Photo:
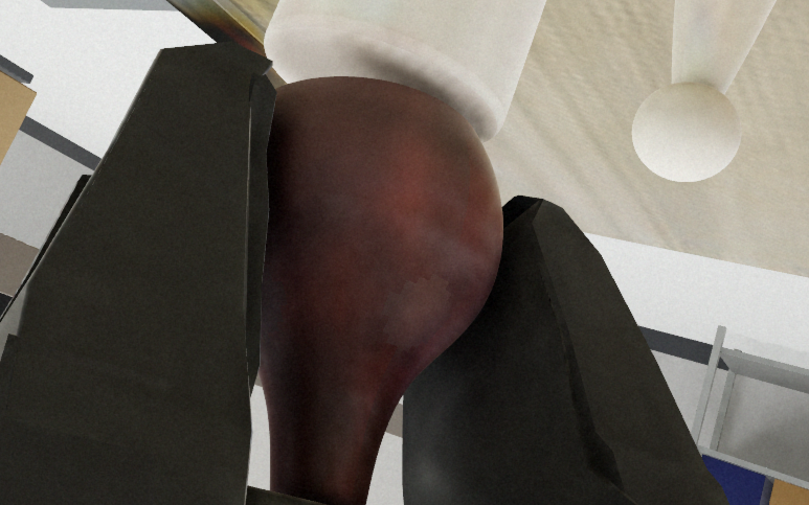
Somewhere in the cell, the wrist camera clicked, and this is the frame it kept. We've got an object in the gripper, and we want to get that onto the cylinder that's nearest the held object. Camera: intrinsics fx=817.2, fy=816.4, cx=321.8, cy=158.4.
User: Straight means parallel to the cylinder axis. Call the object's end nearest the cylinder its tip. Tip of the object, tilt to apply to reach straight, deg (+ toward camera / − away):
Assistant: 17.8°
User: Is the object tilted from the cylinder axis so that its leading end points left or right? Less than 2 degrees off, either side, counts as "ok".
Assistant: left
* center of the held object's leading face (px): (357, 152)
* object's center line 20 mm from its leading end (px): (338, 318)
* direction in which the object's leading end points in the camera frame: [0.12, -0.84, 0.53]
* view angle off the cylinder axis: 70.1 degrees
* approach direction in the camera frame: [0.36, -0.90, 0.25]
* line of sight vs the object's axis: 57.4 degrees
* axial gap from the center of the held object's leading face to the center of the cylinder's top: 7.3 mm
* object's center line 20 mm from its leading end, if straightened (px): (292, 319)
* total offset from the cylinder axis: 0.4 mm
